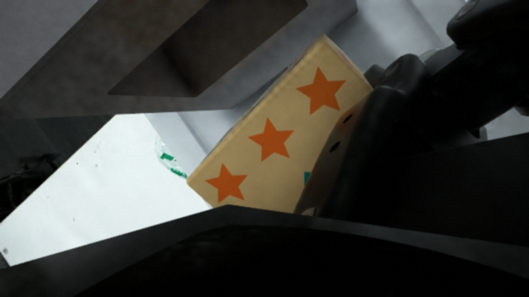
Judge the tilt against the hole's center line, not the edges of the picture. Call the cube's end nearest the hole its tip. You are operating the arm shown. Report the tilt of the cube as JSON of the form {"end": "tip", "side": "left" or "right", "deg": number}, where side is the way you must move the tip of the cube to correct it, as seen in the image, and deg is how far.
{"end": "tip", "side": "right", "deg": 11}
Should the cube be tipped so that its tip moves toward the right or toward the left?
Its tip should move toward the right.
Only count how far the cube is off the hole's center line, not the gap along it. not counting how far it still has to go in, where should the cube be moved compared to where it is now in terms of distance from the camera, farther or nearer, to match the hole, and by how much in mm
nearer, 8.0 mm
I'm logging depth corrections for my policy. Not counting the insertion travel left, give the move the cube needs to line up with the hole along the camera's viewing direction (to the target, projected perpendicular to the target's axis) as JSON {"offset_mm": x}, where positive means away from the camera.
{"offset_mm": -8.0}
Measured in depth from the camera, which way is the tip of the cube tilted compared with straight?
Toward the camera
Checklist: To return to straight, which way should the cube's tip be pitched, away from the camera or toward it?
The tip should be pitched 11° away from the camera.
